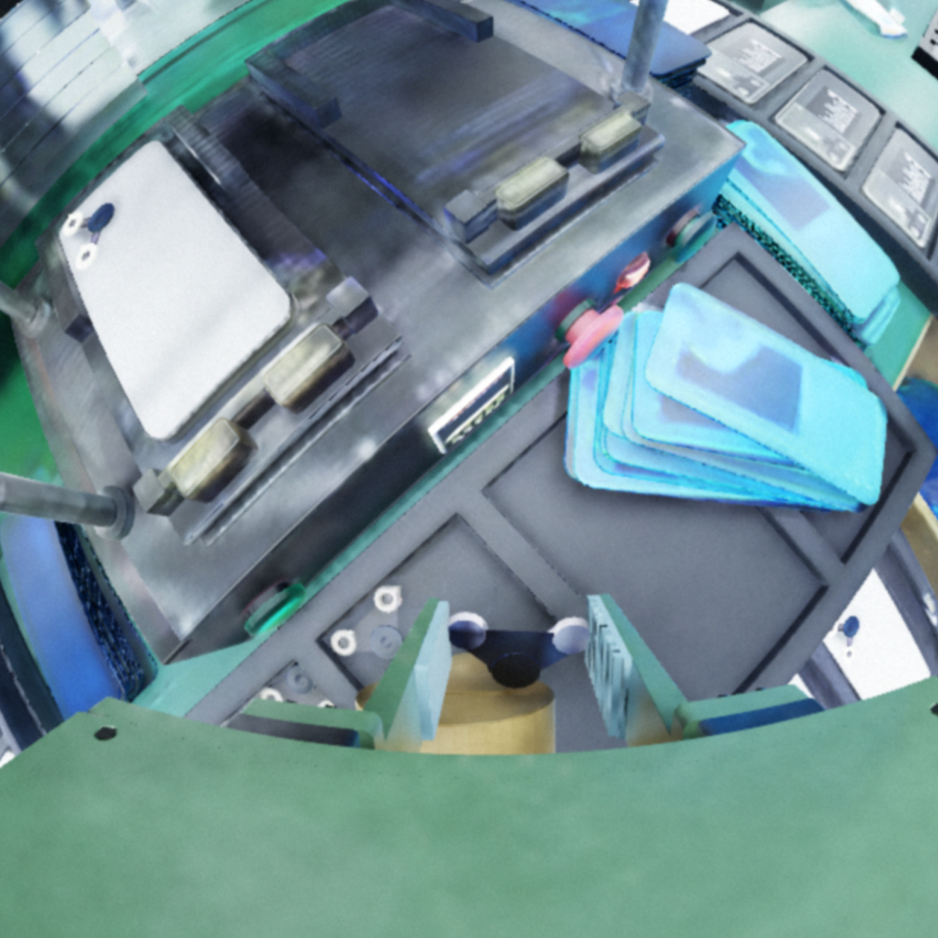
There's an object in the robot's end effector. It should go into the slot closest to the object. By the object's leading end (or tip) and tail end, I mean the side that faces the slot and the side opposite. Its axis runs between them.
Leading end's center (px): [514, 687]
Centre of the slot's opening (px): [454, 693]
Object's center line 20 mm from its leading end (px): [518, 644]
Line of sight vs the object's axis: 46°
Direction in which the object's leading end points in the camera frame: [-0.07, 0.96, 0.29]
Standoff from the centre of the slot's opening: 3 mm
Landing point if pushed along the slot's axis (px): [514, 696]

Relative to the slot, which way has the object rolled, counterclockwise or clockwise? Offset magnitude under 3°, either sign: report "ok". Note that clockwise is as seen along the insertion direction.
ok

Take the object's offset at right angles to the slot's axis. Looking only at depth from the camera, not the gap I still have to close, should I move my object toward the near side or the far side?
Toward the far side.

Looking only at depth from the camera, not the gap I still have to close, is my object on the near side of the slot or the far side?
It's on the near side.

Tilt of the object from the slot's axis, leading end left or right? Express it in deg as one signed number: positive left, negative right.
4

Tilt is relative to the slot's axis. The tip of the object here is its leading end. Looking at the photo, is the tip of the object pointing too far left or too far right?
It's pointing too far left.

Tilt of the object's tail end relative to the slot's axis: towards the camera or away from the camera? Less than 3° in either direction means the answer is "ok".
Towards

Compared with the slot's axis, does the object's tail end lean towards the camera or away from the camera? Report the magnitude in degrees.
29° towards

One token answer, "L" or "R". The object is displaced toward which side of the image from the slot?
R
